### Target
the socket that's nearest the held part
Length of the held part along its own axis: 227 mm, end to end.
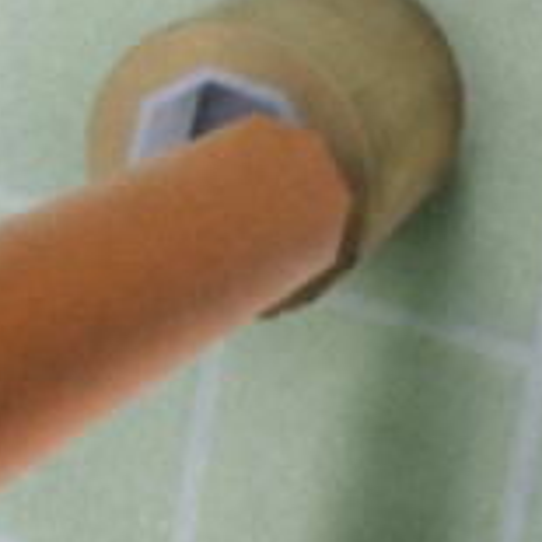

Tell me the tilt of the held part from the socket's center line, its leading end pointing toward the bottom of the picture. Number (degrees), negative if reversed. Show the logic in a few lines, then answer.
Leading end at (268, 201)
30 mm back along its center line: (140, 270)
If it were straight, that would be at (140, 300)
The difference has a component of 29.8 px toward the top of the picture
At about 11.48 px/mm, that's 29.8 / 11.48 = 2.6 mm
Its back end leans asin(2.6 / 30) = 5° that way, so its leading end points toward the bottom of the picture
=> 5
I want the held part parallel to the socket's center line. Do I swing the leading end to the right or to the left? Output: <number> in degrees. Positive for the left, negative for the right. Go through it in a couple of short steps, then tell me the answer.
Leading end at (268, 201)
30 mm back along its center line: (140, 270)
If it were straight, that would be at (140, 300)
The difference has a component of 1.3 px to the left
At about 11.08 px/mm, that's 1.3 / 11.08 = 0.1 mm
Its back end leans asin(0.1 / 30) = 0° that way
=> 0
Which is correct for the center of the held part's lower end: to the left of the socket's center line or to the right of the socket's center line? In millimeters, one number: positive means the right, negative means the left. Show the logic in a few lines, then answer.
Leading end at (268, 201), socket at (222, 172)
Gap along the axis ≈ 9.4 mm
Pushed straight in, it lands at (301, 175)
Its miss has a component of 79.1 px to the right
Scale that way ≈ 9.29 px/mm
Offset = 79.1 / 9.29 = 8.5 mm
=> 8.5
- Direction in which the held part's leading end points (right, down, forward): [0.44, -0.05, 0.90]
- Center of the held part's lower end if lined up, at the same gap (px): (187, 197)
